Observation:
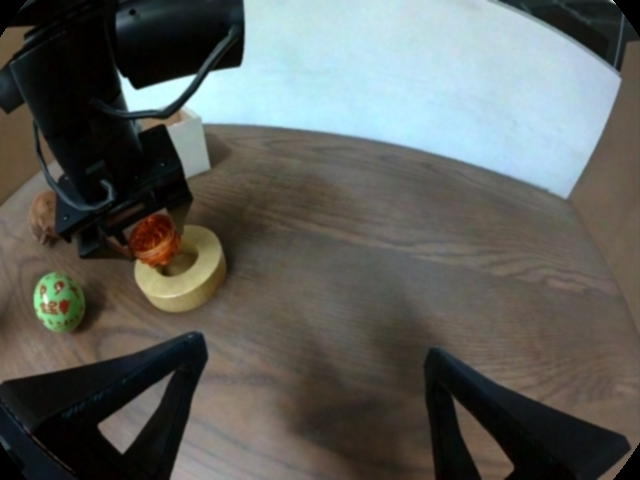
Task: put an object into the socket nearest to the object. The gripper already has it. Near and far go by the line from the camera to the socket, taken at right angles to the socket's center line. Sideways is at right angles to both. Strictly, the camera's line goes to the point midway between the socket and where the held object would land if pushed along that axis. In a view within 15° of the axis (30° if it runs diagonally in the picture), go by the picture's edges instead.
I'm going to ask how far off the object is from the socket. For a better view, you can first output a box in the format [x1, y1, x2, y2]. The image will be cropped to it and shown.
[100, 190, 220, 310]
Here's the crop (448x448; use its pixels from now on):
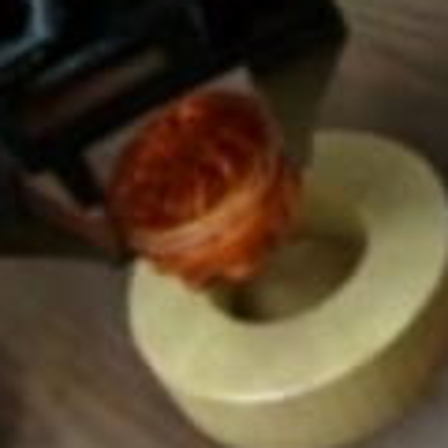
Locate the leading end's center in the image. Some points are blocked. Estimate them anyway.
(224, 215)
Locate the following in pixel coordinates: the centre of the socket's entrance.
(283, 249)
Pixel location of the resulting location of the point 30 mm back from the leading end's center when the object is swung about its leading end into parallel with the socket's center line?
(184, 131)
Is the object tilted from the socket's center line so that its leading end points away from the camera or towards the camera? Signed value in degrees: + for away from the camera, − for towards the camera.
+4.8
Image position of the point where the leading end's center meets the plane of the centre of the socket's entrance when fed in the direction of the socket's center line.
(249, 265)
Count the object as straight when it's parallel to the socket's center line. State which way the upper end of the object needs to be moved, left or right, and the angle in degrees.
Right, 5.9 degrees
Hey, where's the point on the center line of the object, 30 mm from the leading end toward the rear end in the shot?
(176, 142)
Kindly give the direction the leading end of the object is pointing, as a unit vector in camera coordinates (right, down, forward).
[-0.03, 0.62, 0.78]
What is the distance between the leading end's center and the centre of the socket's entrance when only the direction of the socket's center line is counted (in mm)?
20.2 mm
